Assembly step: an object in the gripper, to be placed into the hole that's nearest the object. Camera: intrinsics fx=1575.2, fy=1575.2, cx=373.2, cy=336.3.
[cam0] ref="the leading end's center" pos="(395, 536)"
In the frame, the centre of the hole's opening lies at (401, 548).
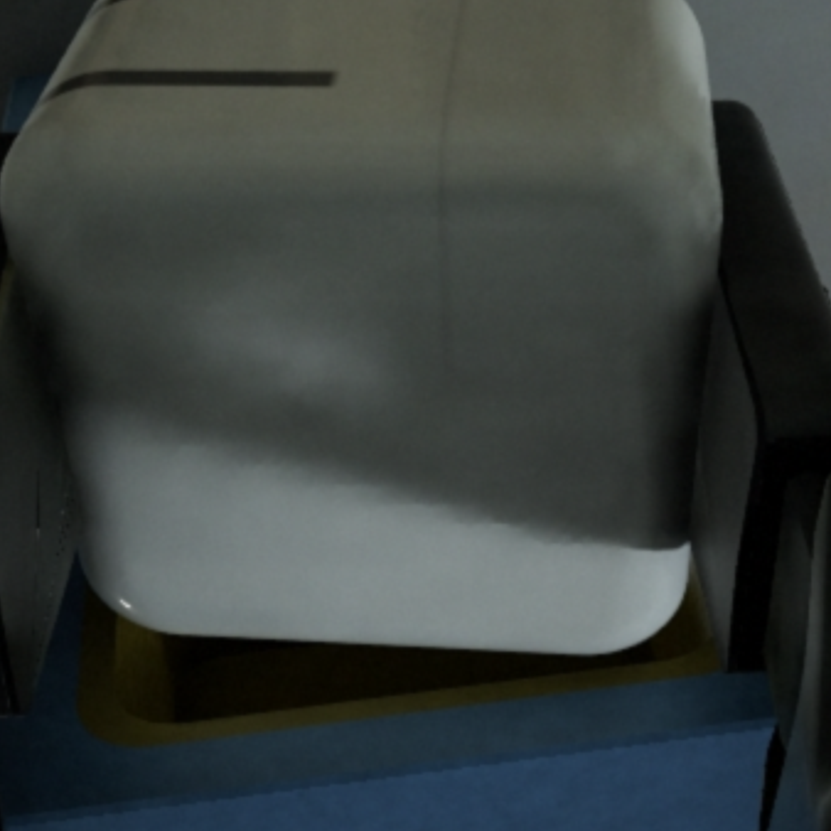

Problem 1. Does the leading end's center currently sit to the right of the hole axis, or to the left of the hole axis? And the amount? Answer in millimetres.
0.4 mm left

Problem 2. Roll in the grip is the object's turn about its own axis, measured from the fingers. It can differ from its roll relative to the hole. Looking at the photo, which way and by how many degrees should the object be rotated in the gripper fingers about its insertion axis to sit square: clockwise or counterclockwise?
counterclockwise, 8°

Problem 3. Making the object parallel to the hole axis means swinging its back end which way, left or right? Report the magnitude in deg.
2° left

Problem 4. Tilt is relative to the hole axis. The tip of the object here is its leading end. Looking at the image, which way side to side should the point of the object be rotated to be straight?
Right

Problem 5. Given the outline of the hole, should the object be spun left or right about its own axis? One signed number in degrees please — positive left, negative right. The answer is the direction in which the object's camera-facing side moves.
-12

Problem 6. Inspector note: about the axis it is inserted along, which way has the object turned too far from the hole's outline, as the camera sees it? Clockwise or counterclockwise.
clockwise

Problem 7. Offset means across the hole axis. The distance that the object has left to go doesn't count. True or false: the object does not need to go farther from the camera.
False

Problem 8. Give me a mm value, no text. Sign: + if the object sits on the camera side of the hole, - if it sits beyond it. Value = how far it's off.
1.7

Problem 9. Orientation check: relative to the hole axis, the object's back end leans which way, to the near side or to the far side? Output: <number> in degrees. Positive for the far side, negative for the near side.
0

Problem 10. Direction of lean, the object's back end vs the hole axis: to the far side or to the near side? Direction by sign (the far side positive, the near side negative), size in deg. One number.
0

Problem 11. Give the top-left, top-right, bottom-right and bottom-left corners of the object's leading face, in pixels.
(191, 424), (636, 439), (643, 672), (122, 645)

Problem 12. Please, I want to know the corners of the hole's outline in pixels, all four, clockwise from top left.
(125, 463), (641, 398), (733, 651), (110, 732)

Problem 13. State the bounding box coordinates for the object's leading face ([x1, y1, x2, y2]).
[122, 424, 643, 672]

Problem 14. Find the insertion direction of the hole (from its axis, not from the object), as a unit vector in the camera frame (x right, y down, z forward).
[0.09, 0.80, 0.60]

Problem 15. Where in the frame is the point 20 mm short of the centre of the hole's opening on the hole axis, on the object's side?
(381, 359)

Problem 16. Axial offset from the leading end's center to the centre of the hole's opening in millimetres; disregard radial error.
3.1 mm

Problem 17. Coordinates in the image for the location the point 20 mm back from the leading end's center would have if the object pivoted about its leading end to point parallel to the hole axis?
(373, 339)

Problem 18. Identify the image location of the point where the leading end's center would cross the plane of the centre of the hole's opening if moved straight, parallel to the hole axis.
(398, 563)

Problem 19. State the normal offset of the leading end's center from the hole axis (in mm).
1.7
